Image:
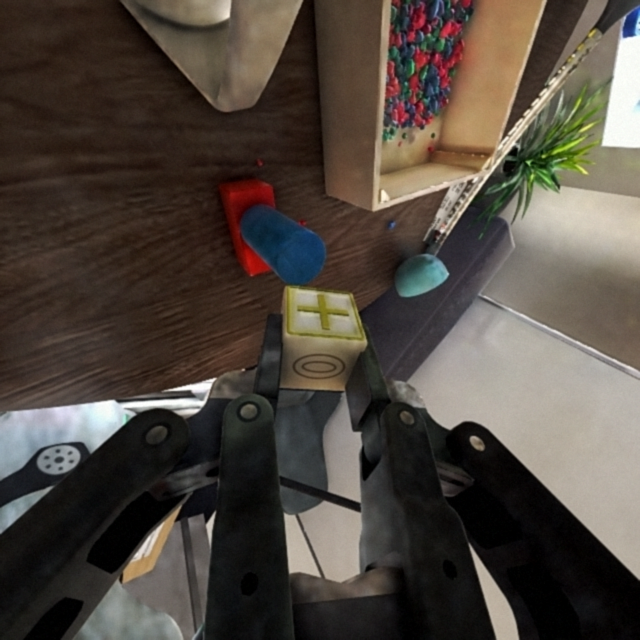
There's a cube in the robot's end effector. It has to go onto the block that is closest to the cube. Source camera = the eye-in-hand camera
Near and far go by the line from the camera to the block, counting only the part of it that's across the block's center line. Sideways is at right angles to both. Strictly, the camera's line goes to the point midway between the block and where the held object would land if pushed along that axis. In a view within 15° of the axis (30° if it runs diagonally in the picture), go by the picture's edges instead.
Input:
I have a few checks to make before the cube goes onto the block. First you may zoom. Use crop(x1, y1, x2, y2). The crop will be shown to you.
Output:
crop(230, 190, 450, 410)
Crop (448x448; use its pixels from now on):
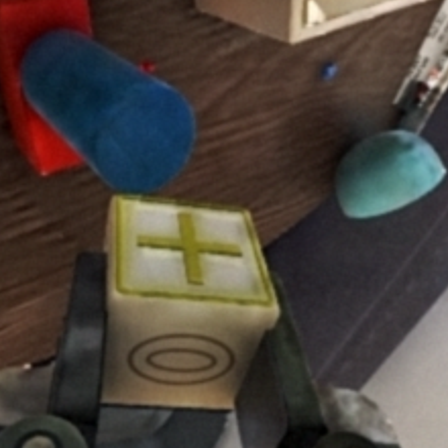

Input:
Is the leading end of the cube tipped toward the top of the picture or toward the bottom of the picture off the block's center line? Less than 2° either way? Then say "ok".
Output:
up

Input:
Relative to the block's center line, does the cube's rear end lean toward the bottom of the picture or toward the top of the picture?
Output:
down

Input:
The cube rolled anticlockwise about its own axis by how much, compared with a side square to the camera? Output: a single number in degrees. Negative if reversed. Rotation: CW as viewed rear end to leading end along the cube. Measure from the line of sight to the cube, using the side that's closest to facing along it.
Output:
-14

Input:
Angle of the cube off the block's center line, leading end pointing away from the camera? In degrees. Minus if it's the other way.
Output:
16

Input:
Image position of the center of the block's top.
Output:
[148, 143]

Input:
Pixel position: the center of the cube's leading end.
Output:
[169, 254]

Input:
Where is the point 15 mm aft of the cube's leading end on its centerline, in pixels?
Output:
[172, 301]

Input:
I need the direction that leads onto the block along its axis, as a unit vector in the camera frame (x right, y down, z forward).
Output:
[-0.52, -0.53, 0.67]

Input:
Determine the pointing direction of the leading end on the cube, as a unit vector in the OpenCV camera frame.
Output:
[-0.07, -0.65, 0.76]

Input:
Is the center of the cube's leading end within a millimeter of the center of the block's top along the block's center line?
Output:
no

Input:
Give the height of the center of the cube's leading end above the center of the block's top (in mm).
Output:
28.6

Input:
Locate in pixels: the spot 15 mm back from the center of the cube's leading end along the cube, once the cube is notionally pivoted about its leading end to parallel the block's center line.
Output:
[205, 292]

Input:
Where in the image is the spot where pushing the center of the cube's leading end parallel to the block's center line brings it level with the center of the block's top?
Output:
[114, 198]

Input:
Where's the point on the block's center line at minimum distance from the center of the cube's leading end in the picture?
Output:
[210, 192]
